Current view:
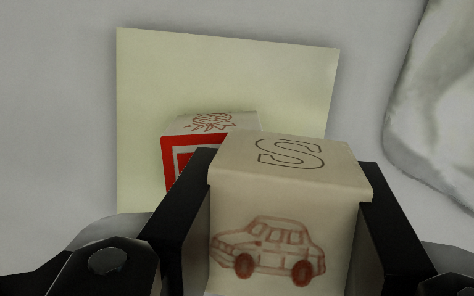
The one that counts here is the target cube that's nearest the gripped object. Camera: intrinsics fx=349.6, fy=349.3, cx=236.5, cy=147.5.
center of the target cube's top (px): (214, 181)
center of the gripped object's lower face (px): (280, 182)
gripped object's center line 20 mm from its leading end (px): (279, 220)
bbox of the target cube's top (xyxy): [157, 130, 266, 228]
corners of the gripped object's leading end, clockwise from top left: (232, 125), (346, 140), (325, 236), (223, 220)
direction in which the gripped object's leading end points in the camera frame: [0.13, -0.33, 0.94]
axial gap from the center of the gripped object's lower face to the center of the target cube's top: 4.9 mm
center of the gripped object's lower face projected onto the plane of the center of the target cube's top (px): (278, 175)

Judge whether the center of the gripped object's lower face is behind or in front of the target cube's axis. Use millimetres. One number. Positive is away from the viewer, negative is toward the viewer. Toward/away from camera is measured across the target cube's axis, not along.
-0.9

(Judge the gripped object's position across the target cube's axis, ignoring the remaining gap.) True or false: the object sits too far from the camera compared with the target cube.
False

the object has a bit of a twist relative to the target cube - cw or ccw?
cw

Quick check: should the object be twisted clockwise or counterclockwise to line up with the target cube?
counterclockwise

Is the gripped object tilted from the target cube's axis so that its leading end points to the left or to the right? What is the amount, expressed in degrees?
right, 7 degrees

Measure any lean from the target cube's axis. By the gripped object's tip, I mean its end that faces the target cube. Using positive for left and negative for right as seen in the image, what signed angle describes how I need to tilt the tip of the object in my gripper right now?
7°

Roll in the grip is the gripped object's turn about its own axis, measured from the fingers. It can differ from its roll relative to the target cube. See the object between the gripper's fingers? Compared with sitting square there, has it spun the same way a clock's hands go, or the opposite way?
It has spun the same way as a clock's hands, by 3°.

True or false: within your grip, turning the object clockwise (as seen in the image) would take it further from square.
True
